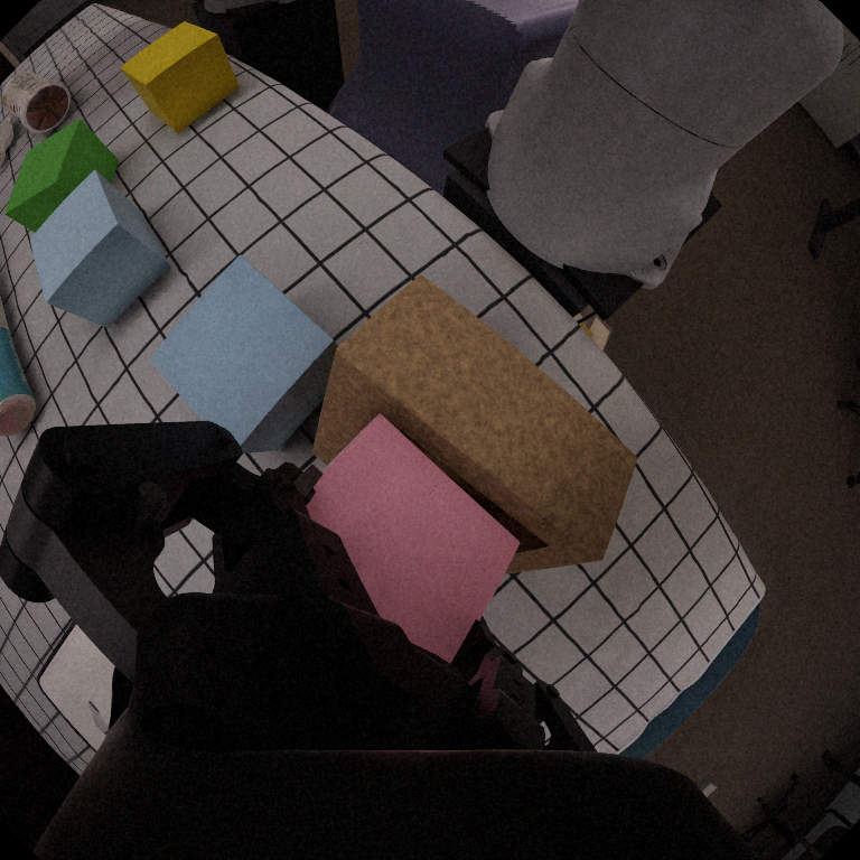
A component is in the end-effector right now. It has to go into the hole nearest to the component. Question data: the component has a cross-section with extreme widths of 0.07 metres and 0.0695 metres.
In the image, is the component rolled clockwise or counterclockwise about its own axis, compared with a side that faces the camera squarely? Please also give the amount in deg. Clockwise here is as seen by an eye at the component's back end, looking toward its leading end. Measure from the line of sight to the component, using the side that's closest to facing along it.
Clockwise, 15°
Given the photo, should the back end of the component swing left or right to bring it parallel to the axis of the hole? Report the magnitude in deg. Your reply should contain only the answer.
0°
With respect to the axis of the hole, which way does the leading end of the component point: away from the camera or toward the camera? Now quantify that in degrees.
Away, 5°
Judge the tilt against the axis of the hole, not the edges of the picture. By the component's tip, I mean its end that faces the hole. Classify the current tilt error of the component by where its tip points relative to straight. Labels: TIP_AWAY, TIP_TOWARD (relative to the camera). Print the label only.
TIP_AWAY
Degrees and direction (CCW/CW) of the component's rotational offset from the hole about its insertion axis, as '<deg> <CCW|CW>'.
8 CW
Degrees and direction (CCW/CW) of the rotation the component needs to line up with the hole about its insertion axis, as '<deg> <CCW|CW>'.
8 CCW
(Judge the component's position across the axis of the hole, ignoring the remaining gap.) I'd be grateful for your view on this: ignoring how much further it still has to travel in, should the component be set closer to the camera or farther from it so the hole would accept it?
farther
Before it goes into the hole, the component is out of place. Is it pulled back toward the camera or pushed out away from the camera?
Pulled back
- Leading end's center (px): (411, 500)
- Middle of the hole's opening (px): (442, 509)
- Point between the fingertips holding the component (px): (377, 554)
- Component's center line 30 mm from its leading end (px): (370, 557)
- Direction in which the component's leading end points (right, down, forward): [0.50, -0.65, 0.57]
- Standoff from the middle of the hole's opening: 5.8 mm
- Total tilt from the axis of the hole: 5°
